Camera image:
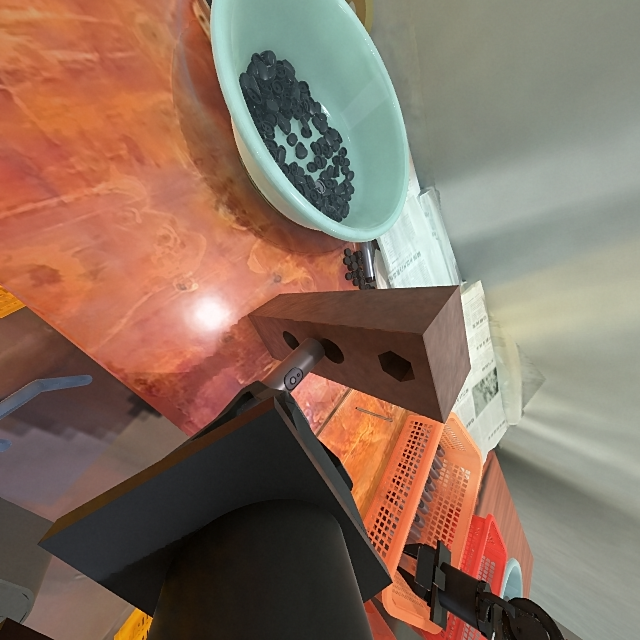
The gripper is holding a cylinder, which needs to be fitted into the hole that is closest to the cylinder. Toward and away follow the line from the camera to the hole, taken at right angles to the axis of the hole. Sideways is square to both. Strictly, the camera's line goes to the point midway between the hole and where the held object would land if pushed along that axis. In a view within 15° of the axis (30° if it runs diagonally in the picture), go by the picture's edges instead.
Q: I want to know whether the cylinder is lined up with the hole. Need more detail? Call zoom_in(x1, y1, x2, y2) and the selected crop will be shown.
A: zoom_in(240, 300, 350, 410)
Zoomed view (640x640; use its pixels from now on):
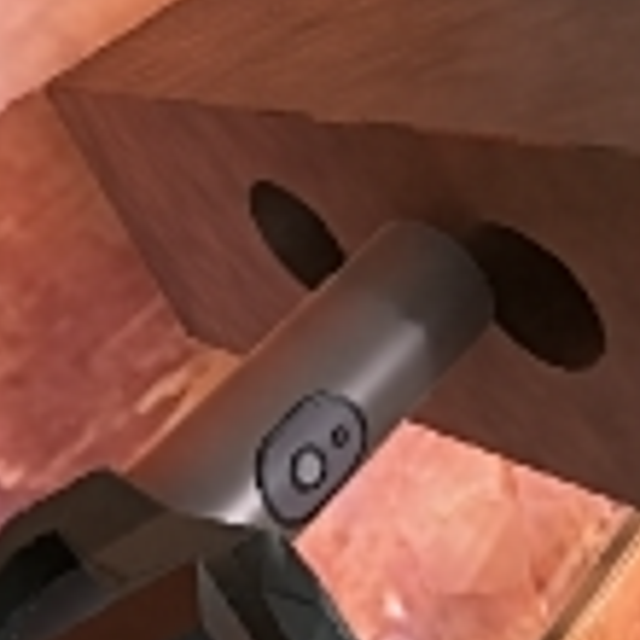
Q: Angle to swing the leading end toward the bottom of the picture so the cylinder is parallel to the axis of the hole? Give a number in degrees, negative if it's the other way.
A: +3
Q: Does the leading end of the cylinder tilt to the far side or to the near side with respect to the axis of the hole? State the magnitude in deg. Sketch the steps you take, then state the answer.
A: If it were straight, the cylinder would be seen about 64° from end-on
It's seen about 58° from end-on
Its back end leans 64 - 58 = 6° to the near side, so its leading end points to the far side
Answer: 6° to the far side
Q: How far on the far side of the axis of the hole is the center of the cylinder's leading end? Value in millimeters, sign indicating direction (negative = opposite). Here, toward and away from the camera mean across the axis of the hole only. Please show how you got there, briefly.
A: Leading end at (435, 278), hole at (530, 298)
Gap along the axis ≈ 4.8 mm
Pushed straight in, it lands at (455, 259)
Its miss has a component of 29.5 px to the far side
Scale that way ≈ 3.06 px/mm
Offset = 29.5 / 3.06 = 9.6 mm
Answer: +9.6
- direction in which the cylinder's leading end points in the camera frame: [0.58, -0.53, 0.62]
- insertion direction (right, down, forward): [0.66, -0.54, 0.53]
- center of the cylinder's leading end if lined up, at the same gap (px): (510, 318)
